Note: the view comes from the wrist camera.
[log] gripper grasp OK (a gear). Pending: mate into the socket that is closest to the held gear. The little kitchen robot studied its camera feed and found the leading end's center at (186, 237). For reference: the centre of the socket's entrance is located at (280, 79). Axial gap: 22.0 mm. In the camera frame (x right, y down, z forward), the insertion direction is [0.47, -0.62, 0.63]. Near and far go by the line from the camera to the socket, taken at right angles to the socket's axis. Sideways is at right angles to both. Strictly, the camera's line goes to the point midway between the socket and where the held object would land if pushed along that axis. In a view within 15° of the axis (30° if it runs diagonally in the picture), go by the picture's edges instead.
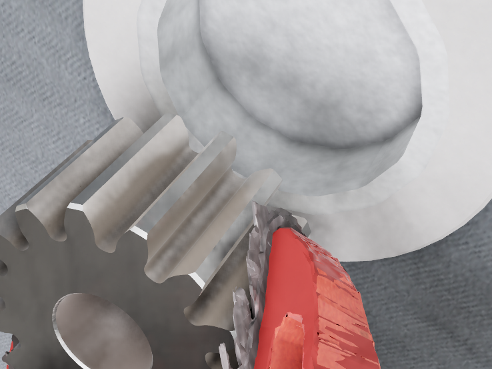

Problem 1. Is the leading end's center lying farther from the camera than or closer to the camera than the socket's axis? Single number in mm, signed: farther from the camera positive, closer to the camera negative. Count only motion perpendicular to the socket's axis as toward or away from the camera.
17.7
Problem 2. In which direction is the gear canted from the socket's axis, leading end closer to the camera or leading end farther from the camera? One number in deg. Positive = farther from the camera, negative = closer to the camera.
6
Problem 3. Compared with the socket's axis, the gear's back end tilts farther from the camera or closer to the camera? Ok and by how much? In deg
6° closer
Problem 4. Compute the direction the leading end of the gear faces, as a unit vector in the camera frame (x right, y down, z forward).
[0.45, -0.55, 0.70]
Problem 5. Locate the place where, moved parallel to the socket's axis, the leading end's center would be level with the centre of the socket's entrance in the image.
(246, 159)
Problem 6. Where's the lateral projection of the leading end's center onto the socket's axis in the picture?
(218, 156)
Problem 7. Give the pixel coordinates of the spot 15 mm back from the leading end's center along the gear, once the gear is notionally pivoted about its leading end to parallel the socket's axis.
(138, 300)
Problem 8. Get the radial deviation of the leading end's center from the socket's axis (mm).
18.0
